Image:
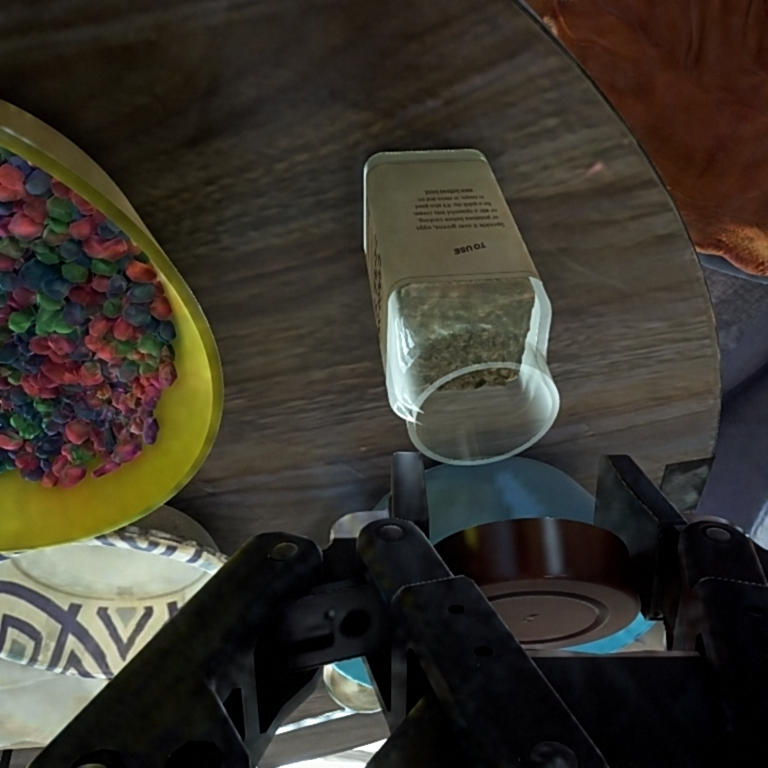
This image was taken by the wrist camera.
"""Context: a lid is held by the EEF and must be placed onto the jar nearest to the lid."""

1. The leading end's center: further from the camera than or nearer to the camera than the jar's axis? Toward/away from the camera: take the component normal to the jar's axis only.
further

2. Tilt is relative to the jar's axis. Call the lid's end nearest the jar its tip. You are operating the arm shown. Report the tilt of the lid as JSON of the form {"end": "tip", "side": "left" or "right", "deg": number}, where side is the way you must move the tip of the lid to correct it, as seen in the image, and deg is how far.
{"end": "tip", "side": "left", "deg": 9}

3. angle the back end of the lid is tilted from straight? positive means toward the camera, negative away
-4°

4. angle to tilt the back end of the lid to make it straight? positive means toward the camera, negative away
+4°
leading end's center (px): (523, 563)
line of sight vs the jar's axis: 50 deg
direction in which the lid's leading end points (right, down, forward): [0.01, -0.79, 0.62]
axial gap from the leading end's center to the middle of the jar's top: 38 mm
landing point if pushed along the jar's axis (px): (486, 432)
